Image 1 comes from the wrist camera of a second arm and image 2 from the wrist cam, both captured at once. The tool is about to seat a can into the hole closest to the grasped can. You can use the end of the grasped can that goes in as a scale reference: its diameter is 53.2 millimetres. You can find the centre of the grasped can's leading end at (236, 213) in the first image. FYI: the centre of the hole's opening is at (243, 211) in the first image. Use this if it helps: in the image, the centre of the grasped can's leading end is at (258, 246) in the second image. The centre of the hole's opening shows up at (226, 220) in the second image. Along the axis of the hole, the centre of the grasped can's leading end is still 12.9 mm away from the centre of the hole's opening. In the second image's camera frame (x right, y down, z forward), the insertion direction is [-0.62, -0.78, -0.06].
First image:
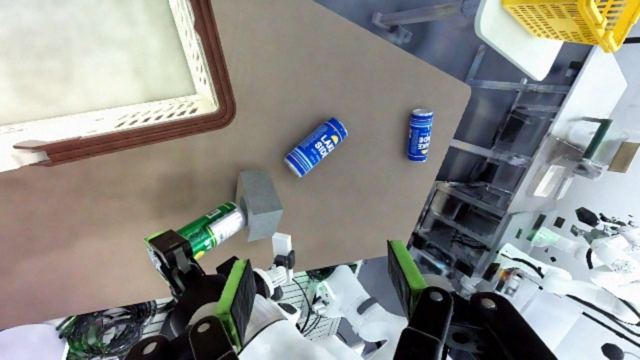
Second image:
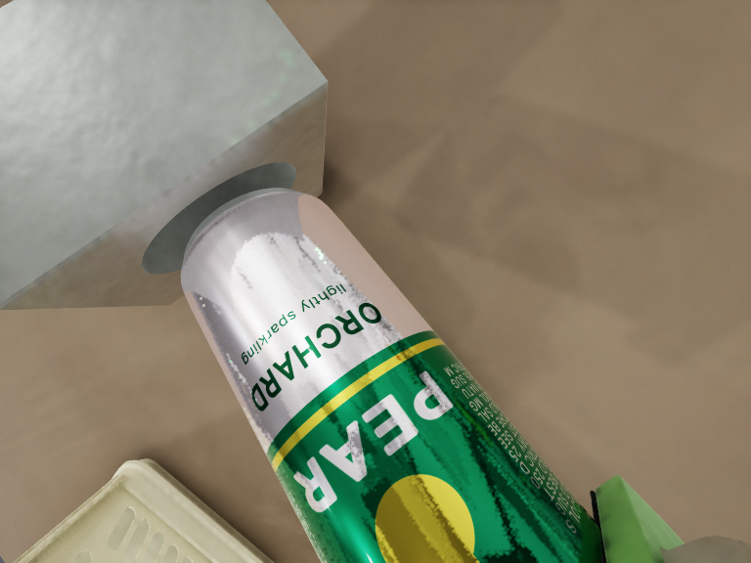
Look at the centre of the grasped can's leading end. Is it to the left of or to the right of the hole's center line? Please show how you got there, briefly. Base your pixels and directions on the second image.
Leading end at (258, 246), hole at (226, 220)
Gap along the axis ≈ 12.9 mm
Pushed straight in, it lands at (233, 215)
Its miss has a component of 8.3 px to the right
Scale that way ≈ 3.09 px/mm
Offset = 8.3 / 3.09 = 2.7 mm
=> right
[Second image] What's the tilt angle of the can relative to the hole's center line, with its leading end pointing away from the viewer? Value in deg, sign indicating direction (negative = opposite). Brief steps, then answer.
If it were straight, the can would be seen about 78° from end-on
It's seen about 52° from end-on
Its tail end leans 78 - 52 = 26° toward the viewer, so its leading end points away from the viewer
=> 26
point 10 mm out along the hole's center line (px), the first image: (237, 212)
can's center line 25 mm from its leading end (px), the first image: (224, 221)
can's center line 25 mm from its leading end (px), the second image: (295, 301)
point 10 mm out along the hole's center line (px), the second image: (246, 244)
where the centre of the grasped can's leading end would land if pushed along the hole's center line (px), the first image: (243, 212)
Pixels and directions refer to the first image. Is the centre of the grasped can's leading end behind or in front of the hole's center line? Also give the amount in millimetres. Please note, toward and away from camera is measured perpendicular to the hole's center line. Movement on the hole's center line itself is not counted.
behind, 2.0 mm
